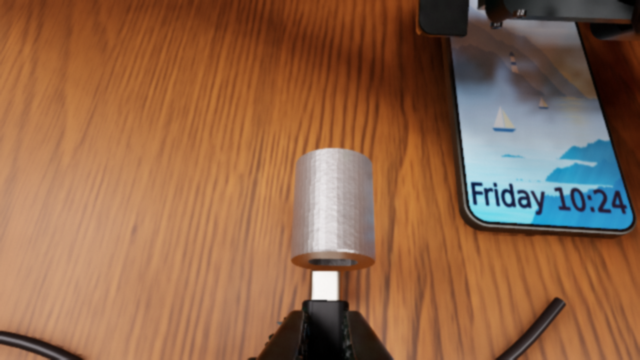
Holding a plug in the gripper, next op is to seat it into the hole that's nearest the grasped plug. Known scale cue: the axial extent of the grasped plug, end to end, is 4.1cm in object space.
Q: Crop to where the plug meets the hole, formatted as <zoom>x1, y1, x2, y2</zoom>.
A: <zoom>240, 190, 410, 360</zoom>
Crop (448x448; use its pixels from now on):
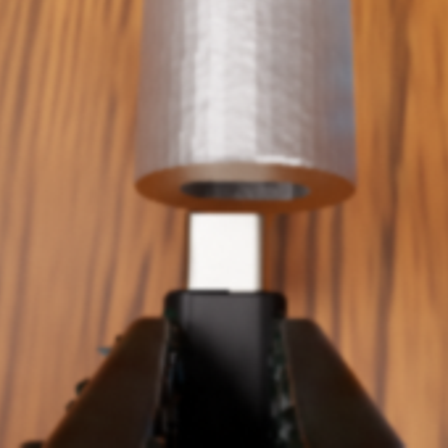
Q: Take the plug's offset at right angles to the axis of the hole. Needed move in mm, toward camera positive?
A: 3.3 mm
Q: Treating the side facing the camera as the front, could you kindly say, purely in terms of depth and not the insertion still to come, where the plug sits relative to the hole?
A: Behind it
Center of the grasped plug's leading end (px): [226, 215]
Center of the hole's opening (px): [244, 190]
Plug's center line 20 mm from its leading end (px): [223, 434]
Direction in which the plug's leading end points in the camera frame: [0.02, -0.92, 0.40]
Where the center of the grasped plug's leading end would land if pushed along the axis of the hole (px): [226, 198]
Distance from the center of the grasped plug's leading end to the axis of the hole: 3.8 mm
